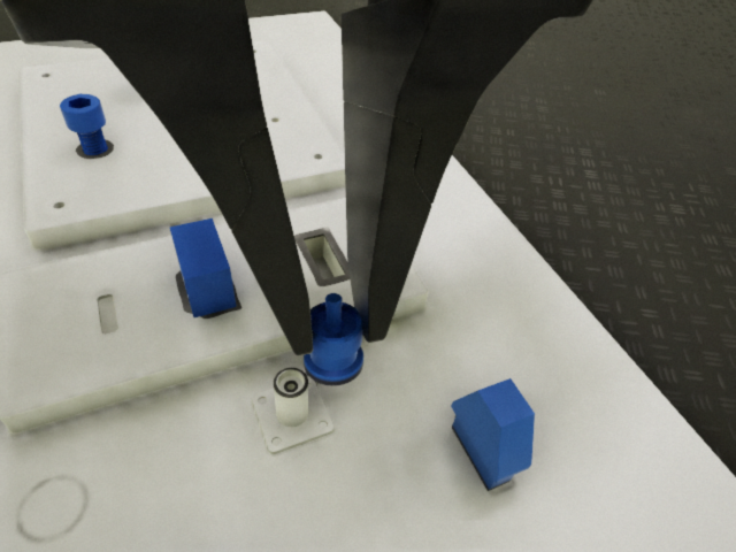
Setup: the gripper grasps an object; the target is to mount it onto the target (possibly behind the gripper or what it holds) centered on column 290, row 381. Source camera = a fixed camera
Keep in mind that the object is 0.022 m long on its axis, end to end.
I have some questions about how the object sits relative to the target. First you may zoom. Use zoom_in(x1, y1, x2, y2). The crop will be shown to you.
zoom_in(260, 280, 440, 460)
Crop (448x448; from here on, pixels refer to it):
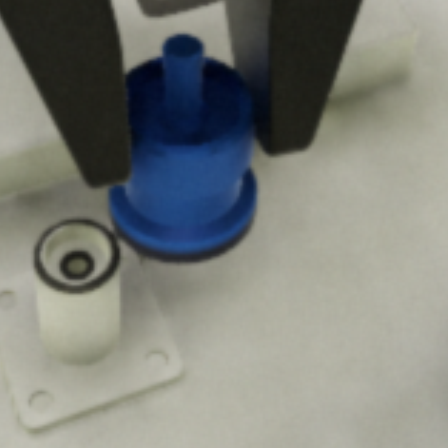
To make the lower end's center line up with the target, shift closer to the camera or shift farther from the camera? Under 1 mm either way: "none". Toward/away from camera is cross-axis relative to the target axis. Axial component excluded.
Closer
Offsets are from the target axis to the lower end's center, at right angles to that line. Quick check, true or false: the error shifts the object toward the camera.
False
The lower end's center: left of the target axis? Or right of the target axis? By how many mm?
Right, 10.4 mm
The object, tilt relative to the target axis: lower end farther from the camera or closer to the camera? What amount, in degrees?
Closer, 6°
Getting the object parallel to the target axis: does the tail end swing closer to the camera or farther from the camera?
Closer
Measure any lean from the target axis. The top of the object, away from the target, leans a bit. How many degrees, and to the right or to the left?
2° to the left
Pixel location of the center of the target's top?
[76, 253]
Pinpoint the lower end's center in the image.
[182, 207]
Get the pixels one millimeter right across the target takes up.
10.4
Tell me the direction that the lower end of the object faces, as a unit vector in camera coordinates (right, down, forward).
[-0.04, 0.75, 0.66]
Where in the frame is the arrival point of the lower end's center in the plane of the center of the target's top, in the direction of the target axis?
[182, 216]
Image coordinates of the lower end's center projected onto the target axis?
[76, 244]
